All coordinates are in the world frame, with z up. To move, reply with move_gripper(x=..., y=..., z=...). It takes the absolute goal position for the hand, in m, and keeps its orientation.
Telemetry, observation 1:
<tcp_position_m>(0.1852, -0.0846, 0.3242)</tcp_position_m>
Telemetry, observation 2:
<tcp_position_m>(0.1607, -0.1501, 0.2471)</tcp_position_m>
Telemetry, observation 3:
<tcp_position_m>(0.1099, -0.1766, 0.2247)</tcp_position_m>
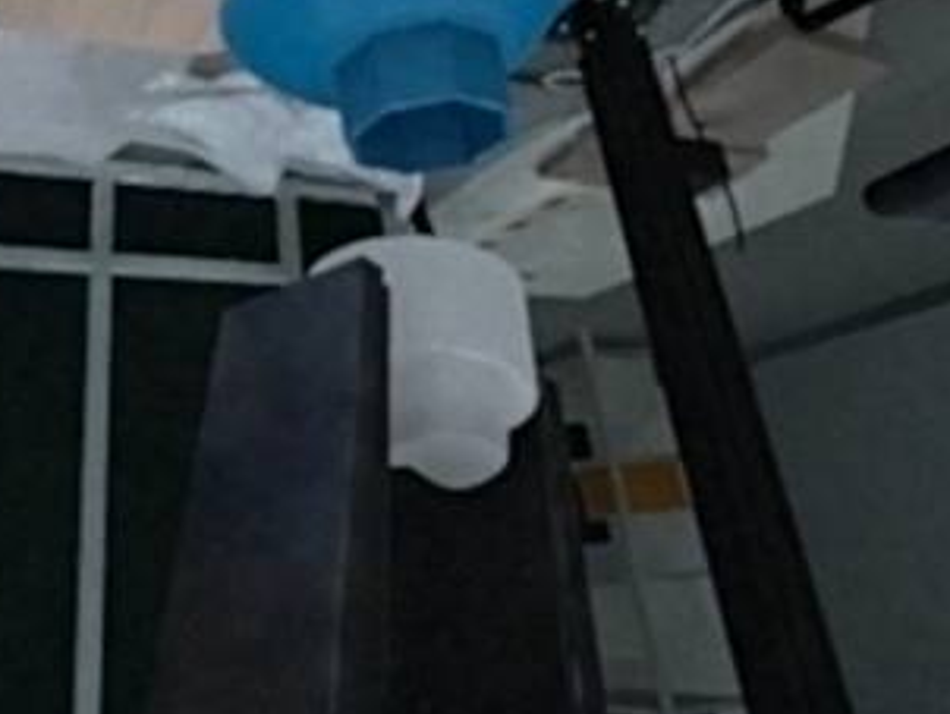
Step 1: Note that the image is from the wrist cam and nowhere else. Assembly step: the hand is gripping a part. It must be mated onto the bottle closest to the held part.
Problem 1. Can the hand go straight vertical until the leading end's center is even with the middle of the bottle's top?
move_gripper(x=0.1099, y=-0.1766, z=0.2038)
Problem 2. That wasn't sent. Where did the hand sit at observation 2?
(0.1607, -0.1501, 0.2471)
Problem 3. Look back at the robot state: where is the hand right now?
(0.1099, -0.1766, 0.2247)
